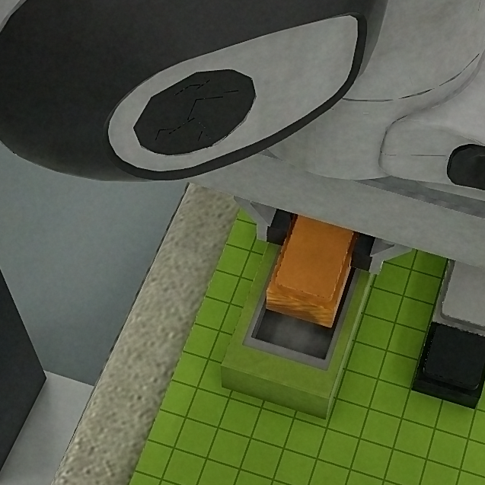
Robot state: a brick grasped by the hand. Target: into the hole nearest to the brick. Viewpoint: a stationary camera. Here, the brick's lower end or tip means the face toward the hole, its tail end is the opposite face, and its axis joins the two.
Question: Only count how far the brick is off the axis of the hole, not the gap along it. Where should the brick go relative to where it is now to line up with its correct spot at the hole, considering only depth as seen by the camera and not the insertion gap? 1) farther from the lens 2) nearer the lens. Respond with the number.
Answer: 2
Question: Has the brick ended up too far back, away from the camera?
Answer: Yes
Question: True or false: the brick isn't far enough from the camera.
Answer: False
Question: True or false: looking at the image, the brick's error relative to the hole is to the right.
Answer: True
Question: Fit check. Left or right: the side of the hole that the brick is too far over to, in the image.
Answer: Right
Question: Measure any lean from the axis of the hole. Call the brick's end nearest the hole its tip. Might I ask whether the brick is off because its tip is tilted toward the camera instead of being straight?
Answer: No
